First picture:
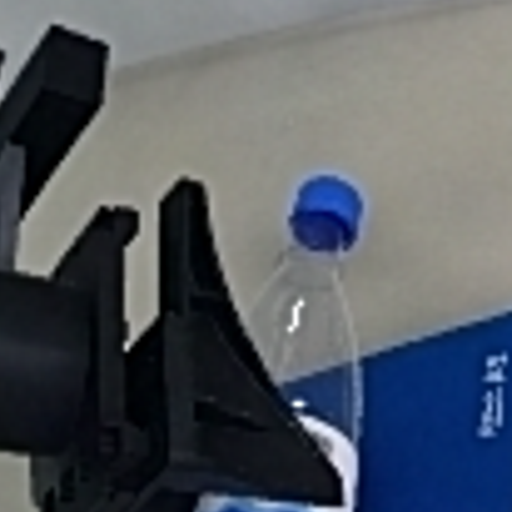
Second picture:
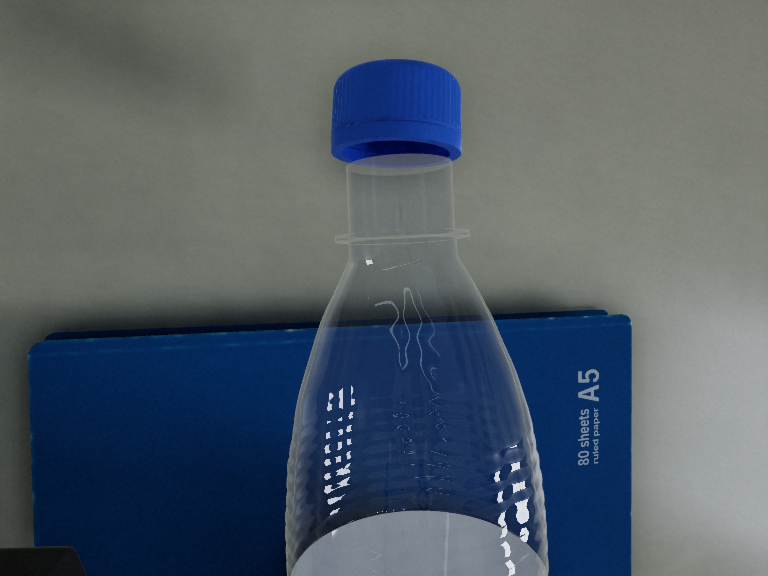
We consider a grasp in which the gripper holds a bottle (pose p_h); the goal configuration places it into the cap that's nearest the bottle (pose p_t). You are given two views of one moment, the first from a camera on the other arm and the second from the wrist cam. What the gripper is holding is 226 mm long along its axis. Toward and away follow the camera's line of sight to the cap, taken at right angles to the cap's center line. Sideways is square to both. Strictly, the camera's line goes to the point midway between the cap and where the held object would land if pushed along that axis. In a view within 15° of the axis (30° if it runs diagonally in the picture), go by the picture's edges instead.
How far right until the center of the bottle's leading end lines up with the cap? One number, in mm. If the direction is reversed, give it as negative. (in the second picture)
-0.8
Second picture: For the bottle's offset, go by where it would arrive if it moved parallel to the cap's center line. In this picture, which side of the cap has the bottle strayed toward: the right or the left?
It has strayed toward the right.
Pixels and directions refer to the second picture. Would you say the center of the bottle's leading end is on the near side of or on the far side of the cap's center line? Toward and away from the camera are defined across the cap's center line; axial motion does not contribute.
Near side
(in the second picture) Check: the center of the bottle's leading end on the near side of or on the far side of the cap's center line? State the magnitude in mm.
2.6 mm to the near side
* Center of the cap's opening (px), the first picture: (322,230)
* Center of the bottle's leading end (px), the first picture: (317,233)
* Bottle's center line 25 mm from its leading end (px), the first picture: (307,284)
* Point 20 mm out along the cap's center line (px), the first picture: (312,271)
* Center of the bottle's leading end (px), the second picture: (398,165)
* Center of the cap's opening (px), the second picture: (396,154)
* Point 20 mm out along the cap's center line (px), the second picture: (394,237)
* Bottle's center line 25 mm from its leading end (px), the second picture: (403,270)
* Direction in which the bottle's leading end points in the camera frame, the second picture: [-0.05, -1.00, -0.03]
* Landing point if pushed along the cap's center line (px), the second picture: (399,152)
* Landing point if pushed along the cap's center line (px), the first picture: (318,227)
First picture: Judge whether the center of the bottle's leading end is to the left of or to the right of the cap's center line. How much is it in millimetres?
2.1 mm left
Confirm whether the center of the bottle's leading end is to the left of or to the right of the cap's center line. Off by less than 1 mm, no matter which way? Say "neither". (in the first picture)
Left
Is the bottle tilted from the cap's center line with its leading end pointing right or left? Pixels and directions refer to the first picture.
Left
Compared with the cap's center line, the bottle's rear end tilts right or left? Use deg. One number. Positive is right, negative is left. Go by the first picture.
+2
